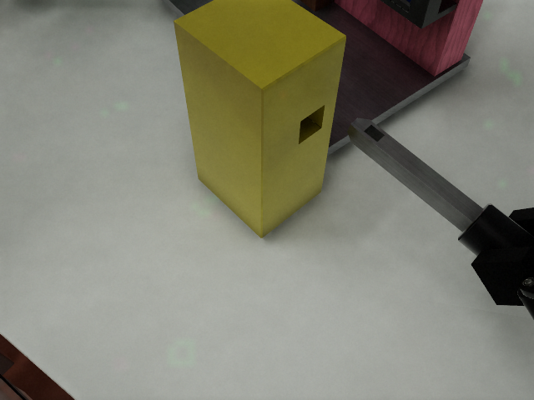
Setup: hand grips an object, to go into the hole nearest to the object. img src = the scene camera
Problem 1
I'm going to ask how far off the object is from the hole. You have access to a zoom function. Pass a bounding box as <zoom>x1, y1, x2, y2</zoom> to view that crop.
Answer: <zoom>280, 40, 430, 190</zoom>
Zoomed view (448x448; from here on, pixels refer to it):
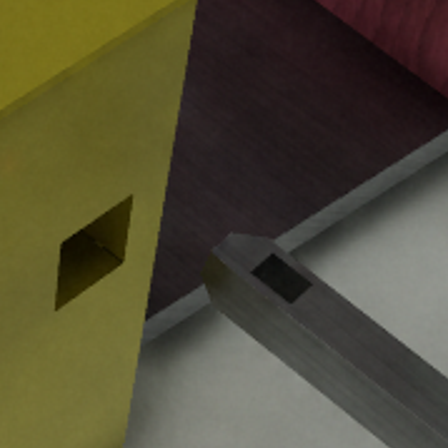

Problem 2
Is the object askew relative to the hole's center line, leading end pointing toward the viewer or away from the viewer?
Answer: Toward

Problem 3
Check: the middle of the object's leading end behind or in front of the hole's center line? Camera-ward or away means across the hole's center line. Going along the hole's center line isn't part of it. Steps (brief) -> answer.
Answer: Leading end at (216, 253), hole at (93, 253)
Gap along the axis ≈ 12.9 mm
Pushed straight in, it lands at (143, 199)
Its miss has a component of 7.9 px away from the viewer
Scale that way ≈ 3.28 px/mm
Offset = 7.9 / 3.28 = 2.4 mm
Final answer: Behind

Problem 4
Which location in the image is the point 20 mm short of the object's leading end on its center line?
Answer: (337, 348)

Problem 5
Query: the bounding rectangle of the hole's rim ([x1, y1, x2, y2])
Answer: [54, 192, 133, 312]

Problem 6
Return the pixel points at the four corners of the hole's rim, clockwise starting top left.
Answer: (60, 243), (133, 192), (123, 262), (54, 312)

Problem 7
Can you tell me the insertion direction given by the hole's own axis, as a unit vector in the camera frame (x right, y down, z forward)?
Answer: [-0.68, -0.61, 0.41]

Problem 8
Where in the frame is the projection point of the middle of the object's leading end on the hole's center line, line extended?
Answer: (165, 308)
